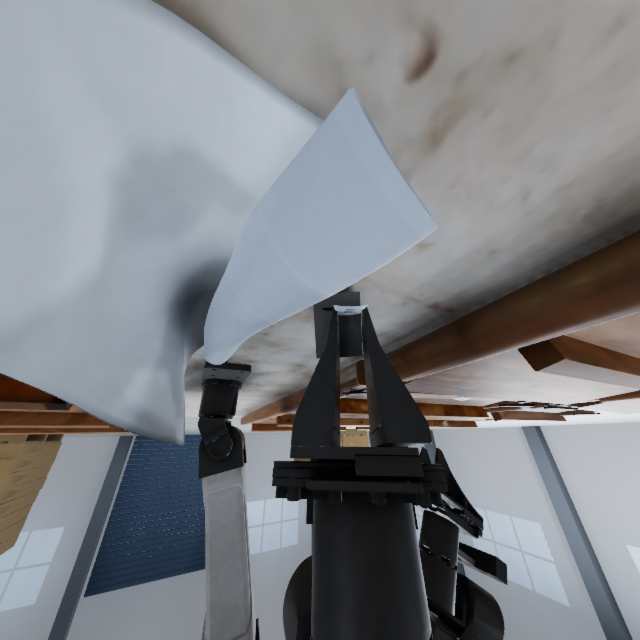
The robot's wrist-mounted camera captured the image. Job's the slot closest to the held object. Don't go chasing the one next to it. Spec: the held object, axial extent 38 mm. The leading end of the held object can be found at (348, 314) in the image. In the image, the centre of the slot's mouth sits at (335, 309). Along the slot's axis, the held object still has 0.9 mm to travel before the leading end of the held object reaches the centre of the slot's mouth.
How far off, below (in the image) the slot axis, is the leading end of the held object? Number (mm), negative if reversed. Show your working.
Leading end at (348, 314), slot at (335, 309)
Gap along the axis ≈ 0.9 mm
Pushed straight in, it lands at (348, 314)
Its miss has a component of 5.4 px toward the bottom of the picture
Scale that way ≈ 1.37 px/mm
Offset = 5.4 / 1.37 = 3.9 mm
Answer: +3.9

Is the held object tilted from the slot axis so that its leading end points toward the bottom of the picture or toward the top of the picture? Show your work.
Leading end at (348, 314)
30 mm back along its center line: (351, 308)
If it were straight, that would be at (353, 316)
The difference has a component of 8.2 px toward the top of the picture
At about 1.7 px/mm, that's 8.2 / 1.7 = 4.8 mm
Its rear end leans asin(4.8 / 30) = 9° that way, so its leading end points toward the bottom of the picture
Answer: down

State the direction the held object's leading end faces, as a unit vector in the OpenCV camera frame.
[0.08, 0.10, 0.99]

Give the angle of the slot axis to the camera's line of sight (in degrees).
2
